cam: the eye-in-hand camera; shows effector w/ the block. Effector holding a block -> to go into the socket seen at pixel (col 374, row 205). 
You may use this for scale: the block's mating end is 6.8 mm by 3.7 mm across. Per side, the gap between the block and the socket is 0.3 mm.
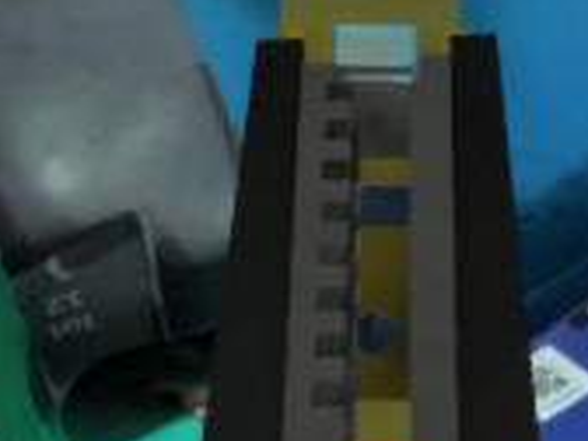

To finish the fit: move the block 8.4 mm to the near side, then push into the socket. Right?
No. That move goes the wrong way. Move the block 8.4 mm to the far side. Then guide it straight in.
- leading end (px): (381, 142)
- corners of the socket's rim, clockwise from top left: (333, 184), (415, 186), (415, 226), (332, 225)
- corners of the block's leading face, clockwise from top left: (341, 123), (421, 124), (422, 162), (340, 161)
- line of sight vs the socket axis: 33 degrees
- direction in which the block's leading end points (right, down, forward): [0.00, 0.57, 0.82]
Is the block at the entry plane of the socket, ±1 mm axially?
no
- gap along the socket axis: 21.9 mm
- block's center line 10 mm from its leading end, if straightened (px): (385, 66)
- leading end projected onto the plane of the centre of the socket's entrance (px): (373, 285)
